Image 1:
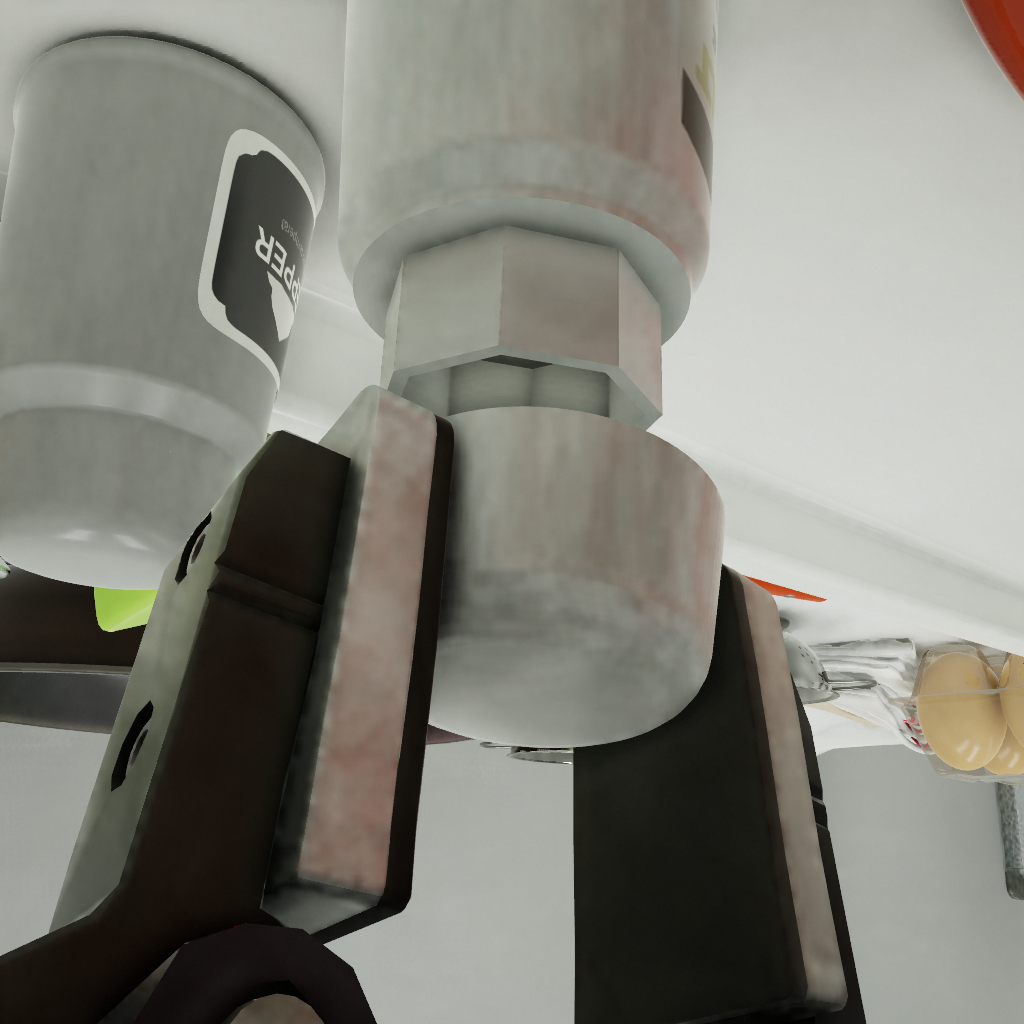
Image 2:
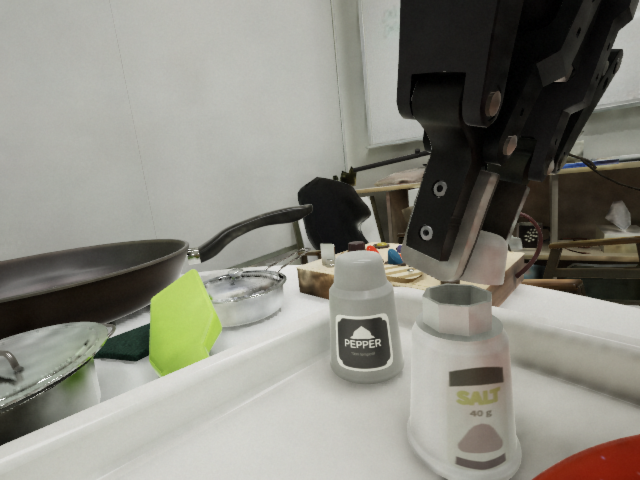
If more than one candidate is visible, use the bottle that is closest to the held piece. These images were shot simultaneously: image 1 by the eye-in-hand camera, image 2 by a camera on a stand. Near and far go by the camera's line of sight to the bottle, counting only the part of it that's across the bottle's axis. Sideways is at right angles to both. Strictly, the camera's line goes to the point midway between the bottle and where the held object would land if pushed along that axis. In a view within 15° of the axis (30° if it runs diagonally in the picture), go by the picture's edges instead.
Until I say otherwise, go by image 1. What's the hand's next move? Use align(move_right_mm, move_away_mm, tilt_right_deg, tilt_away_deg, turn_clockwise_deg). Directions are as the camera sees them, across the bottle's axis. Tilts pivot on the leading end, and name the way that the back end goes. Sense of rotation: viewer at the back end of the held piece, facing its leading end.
align(-2.4, -0.1, 3, 15, 0)
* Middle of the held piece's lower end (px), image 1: x=539, y=526
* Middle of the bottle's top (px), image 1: x=516, y=417
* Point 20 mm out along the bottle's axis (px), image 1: x=508, y=630
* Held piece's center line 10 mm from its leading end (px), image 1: x=531, y=627
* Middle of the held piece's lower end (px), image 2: x=456, y=270
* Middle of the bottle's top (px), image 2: x=456, y=294
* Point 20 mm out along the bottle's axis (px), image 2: x=455, y=244
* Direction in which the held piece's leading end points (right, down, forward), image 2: [-0.17, 0.97, 0.18]
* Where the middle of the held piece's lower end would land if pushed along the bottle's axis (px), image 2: x=457, y=296
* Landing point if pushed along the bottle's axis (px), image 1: x=543, y=418
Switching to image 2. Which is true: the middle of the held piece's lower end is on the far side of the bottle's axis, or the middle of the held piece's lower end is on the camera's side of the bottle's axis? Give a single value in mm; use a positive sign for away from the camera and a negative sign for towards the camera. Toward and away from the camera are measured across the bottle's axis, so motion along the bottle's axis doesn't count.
-2.4
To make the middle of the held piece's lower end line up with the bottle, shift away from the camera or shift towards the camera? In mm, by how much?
2.4 mm away
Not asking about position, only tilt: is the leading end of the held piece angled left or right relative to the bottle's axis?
Left
